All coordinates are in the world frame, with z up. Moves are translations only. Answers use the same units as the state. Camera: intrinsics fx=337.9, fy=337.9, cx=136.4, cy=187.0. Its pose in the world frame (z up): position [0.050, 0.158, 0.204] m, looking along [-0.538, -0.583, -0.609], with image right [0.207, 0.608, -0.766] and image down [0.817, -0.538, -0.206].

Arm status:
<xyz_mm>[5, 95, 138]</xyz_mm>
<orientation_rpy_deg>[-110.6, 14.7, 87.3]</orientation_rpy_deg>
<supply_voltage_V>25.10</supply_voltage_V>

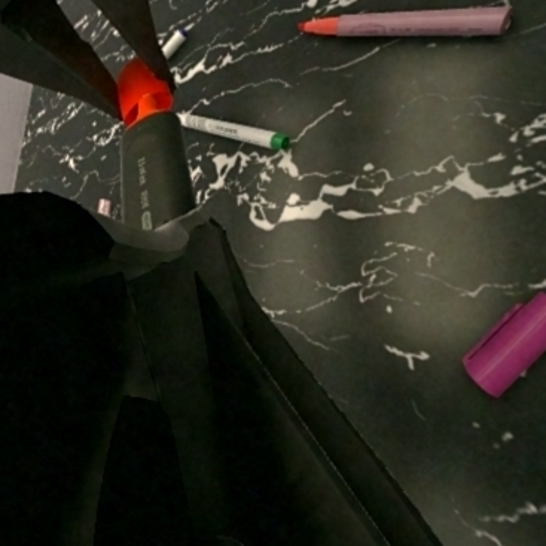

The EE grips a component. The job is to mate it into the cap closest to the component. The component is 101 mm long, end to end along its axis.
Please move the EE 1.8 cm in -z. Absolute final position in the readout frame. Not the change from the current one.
[5, 95, 120]

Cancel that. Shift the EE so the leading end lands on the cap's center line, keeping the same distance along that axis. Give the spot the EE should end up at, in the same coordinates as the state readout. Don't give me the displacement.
[5, 87, 130]
